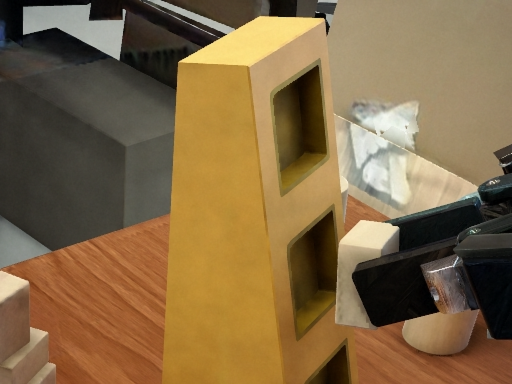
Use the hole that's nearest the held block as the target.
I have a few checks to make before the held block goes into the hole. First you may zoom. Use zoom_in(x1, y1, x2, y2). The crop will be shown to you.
zoom_in(140, 104, 420, 384)
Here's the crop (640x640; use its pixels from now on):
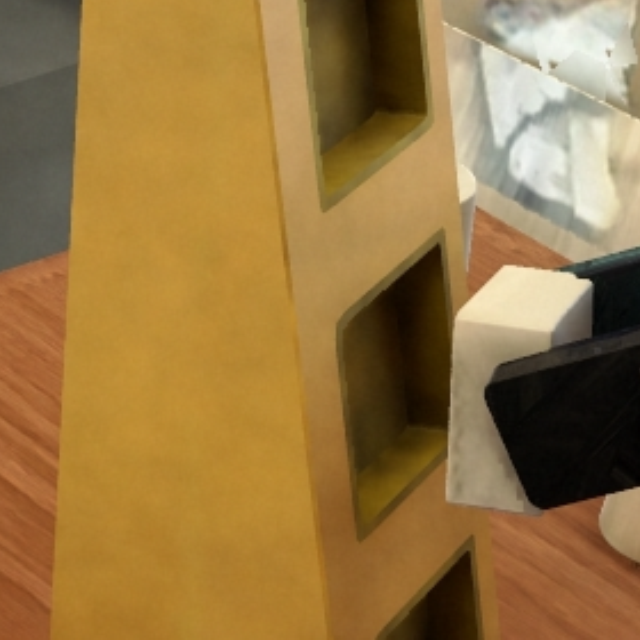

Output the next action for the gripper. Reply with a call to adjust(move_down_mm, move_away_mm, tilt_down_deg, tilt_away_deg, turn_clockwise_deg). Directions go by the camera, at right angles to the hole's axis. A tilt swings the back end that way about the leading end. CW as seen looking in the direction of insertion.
adjust(1.5, 2.5, 0, -12, -10)

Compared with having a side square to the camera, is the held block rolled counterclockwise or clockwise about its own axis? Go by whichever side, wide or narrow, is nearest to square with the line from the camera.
Counterclockwise
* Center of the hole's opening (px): x=401, y=383
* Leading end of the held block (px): x=474, y=382
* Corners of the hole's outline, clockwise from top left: x=340, y=328, x=440, y=241, x=458, y=434, x=362, y=529
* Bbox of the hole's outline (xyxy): [340, 241, 458, 529]
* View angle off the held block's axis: 77°
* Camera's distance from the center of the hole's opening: 48.6 cm
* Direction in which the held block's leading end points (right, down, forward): [-0.95, -0.10, 0.30]
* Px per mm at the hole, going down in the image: 6.6
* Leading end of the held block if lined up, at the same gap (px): x=480, y=393
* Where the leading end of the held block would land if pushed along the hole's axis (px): x=395, y=372
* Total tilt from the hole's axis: 12°
